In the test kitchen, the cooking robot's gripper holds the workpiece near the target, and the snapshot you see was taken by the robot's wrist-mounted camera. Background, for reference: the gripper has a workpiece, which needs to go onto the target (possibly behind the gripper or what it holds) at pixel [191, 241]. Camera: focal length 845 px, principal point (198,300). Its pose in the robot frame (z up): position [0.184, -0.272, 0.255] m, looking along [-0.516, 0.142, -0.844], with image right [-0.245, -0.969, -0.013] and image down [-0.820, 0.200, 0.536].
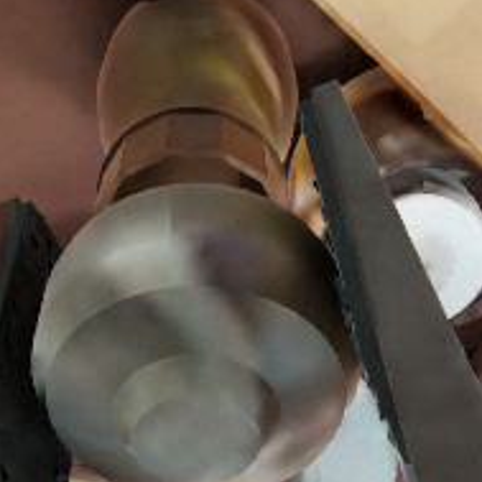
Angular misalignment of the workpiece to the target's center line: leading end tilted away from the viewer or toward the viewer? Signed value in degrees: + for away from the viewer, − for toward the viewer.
-6
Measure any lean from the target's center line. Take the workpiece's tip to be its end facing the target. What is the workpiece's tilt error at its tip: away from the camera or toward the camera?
The tip is off by 6° toward the camera.
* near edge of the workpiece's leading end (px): (202,180)
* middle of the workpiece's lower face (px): (196,306)
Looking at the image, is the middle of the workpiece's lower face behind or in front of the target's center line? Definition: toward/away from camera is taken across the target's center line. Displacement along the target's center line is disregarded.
in front
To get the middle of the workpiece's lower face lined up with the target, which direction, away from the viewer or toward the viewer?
away
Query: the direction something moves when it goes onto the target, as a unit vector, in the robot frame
[0.00, 0.00, -1.00]
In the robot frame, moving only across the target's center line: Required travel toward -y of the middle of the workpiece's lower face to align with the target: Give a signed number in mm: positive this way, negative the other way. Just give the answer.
-3.5
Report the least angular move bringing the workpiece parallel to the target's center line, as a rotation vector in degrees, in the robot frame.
[1, 6, 0]
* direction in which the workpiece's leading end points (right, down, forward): [0.00, -0.62, 0.79]
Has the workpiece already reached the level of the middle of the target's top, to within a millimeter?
no
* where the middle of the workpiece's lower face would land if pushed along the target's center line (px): (199,200)
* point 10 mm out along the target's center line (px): (189,268)
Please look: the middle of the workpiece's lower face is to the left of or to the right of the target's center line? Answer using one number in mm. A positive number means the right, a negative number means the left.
1.3
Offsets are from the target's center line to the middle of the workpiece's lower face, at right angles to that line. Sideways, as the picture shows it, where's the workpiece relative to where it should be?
Too far right
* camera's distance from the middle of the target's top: 15.5 cm
